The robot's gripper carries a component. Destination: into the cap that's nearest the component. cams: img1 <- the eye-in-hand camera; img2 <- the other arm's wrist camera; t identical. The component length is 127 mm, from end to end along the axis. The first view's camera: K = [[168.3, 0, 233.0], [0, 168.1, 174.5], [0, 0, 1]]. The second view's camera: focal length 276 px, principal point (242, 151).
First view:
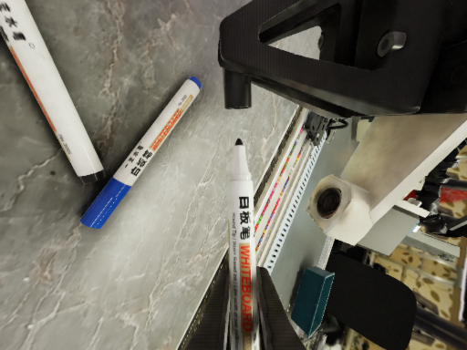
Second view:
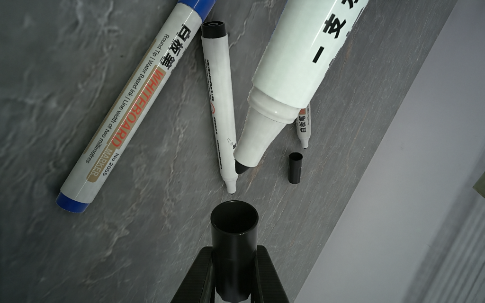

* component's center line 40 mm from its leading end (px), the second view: (317, 19)
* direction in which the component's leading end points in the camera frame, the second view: [-0.40, 0.79, 0.46]
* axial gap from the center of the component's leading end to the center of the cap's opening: 15.3 mm
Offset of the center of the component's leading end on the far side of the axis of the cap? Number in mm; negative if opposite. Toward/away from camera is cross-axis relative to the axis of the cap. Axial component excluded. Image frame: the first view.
-0.8
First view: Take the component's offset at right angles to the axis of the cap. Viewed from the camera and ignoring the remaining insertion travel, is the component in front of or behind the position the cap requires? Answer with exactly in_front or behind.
in_front
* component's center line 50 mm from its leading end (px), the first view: (241, 231)
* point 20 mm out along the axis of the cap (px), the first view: (239, 146)
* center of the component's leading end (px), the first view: (238, 138)
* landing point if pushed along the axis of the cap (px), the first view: (237, 108)
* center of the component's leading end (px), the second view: (237, 173)
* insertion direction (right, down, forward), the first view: [-0.04, -0.95, -0.31]
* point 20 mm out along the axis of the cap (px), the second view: (234, 158)
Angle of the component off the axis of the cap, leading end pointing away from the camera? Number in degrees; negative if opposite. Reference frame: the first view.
23
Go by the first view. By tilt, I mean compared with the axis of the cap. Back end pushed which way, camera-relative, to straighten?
Away from the camera.
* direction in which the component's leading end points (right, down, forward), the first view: [-0.02, -1.00, 0.08]
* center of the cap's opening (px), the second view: (234, 216)
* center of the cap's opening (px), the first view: (238, 108)
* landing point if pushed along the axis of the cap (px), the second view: (237, 215)
